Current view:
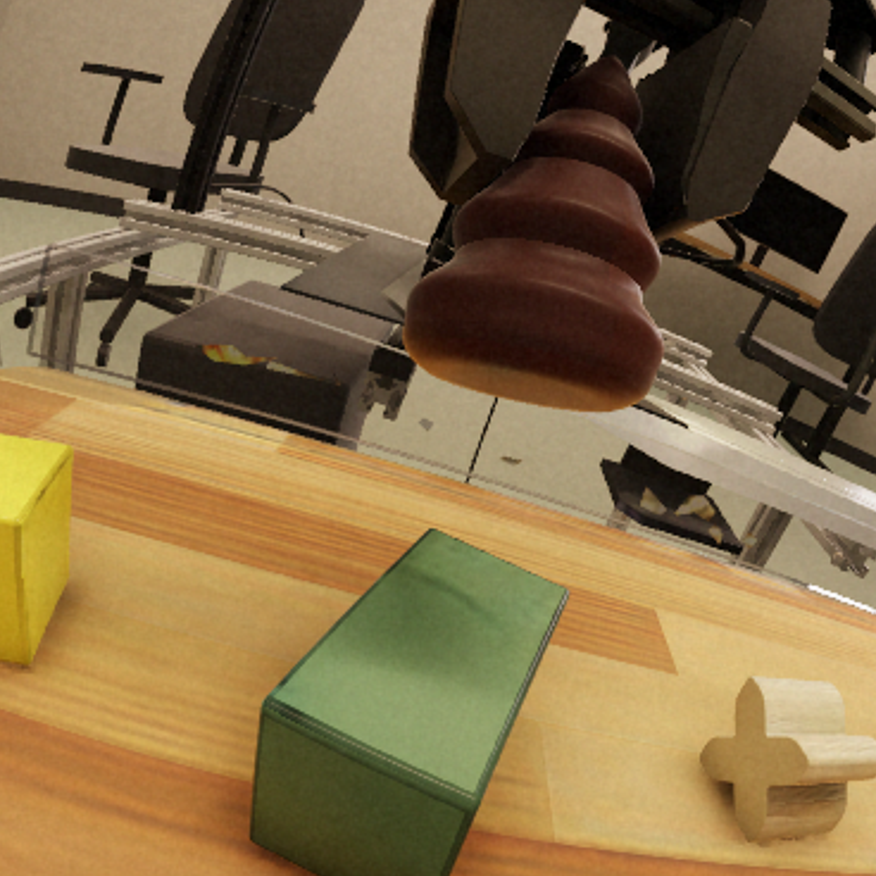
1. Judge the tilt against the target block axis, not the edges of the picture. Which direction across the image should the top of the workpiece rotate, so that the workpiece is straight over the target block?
Right
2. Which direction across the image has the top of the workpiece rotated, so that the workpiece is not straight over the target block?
Left
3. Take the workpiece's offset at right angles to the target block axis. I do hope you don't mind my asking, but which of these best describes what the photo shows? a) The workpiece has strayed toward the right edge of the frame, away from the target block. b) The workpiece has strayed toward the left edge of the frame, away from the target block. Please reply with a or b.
b
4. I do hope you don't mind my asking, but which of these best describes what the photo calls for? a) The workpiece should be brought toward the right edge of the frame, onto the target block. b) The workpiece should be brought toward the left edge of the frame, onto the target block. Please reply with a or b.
a
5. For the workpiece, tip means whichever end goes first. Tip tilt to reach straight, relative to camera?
24° away from the camera.
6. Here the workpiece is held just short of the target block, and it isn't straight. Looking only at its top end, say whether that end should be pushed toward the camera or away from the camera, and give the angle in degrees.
Toward the camera, 24°
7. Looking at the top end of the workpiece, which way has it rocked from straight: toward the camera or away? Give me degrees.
Away from the camera, 24°
